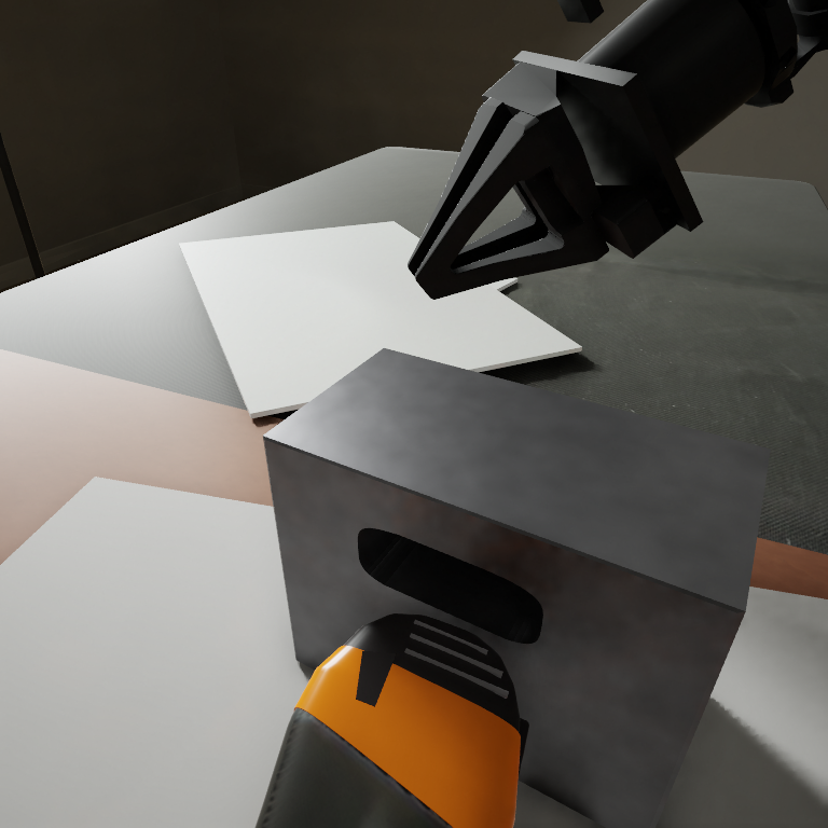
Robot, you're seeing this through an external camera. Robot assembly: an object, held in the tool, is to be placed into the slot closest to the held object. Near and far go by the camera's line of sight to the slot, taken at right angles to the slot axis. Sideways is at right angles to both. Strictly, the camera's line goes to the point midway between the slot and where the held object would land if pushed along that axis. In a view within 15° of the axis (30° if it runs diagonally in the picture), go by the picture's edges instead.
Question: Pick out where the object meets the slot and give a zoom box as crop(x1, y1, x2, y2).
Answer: crop(250, 438, 640, 828)
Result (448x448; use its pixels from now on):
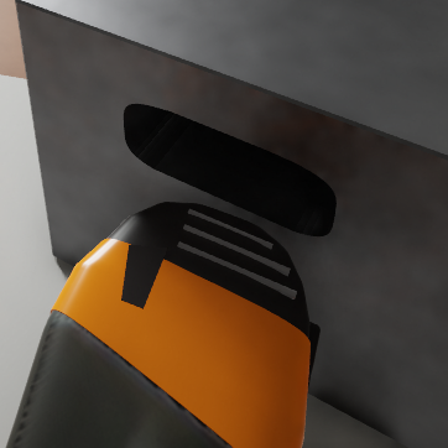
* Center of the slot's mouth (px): [222, 167]
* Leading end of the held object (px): [224, 228]
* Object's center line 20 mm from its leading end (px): [189, 327]
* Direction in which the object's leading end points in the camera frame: [0.34, -0.61, 0.72]
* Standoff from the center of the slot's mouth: 0.006 m
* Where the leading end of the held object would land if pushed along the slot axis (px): [237, 207]
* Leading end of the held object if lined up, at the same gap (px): [207, 187]
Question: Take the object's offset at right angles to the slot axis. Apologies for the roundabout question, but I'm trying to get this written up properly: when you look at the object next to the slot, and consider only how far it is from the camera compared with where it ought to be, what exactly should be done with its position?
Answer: Move it closer to the camera
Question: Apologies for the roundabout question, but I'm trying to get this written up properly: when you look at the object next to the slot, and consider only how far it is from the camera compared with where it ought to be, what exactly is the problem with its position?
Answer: It's too far from the camera
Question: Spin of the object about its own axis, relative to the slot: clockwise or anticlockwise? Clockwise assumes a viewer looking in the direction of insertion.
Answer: Clockwise
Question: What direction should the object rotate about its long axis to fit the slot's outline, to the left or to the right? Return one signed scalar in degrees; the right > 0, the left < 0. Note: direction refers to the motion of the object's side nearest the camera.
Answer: -9
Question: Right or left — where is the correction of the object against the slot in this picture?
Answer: Left
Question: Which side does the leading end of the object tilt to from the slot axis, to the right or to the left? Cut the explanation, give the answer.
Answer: Left
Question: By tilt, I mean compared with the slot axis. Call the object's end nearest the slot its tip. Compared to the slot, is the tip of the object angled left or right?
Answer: Left.
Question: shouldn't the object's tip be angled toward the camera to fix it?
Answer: no
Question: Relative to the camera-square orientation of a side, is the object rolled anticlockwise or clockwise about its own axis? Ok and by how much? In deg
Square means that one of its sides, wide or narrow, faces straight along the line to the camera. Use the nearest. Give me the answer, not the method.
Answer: 2° anticlockwise
